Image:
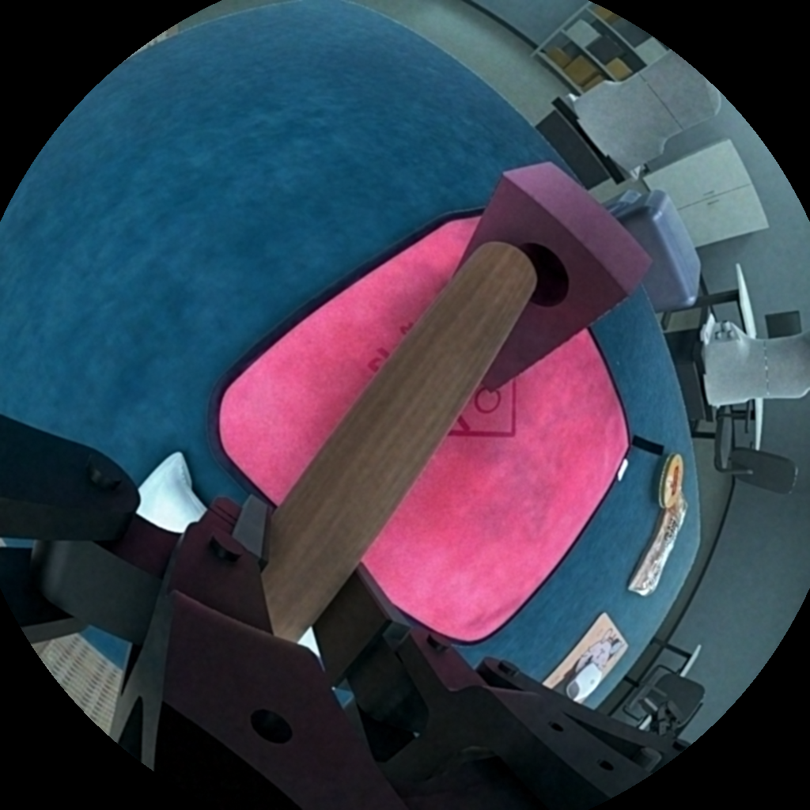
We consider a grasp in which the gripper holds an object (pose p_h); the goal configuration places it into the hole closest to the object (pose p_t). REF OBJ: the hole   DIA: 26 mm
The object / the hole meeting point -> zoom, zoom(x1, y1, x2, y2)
zoom(230, 160, 570, 500)
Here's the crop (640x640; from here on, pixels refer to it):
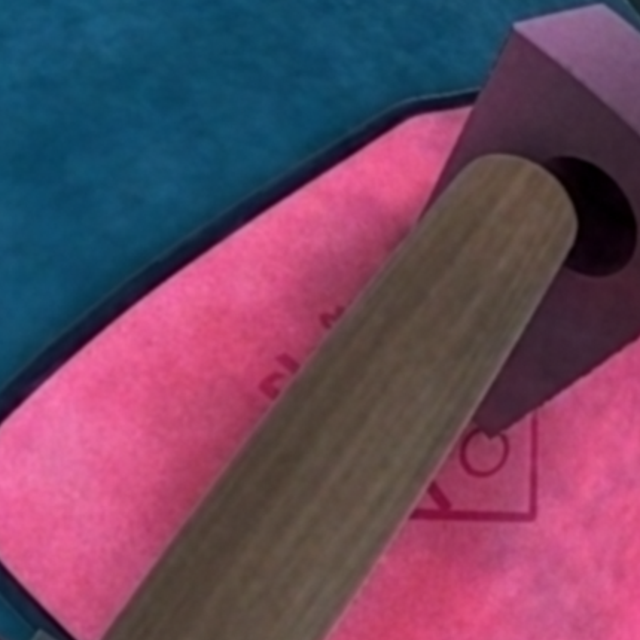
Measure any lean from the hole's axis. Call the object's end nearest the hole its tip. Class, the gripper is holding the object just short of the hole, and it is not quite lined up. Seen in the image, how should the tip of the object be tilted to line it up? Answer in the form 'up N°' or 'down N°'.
down 14°
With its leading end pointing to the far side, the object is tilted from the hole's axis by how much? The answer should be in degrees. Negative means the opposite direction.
+2
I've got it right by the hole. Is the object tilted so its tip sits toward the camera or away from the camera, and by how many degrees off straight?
Tip away from the camera, 2°
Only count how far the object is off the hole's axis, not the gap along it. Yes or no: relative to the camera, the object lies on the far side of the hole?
Yes
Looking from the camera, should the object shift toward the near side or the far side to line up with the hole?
Near side
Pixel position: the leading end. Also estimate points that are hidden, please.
[519, 204]
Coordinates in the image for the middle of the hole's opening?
[578, 218]
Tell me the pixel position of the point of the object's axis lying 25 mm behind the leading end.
[462, 286]
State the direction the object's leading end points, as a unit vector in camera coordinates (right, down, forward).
[0.56, -0.79, 0.26]
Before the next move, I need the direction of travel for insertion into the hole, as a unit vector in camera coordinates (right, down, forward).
[0.74, -0.62, 0.27]
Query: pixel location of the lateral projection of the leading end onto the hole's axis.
[559, 232]
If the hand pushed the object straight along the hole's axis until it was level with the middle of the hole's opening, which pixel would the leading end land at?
[539, 191]
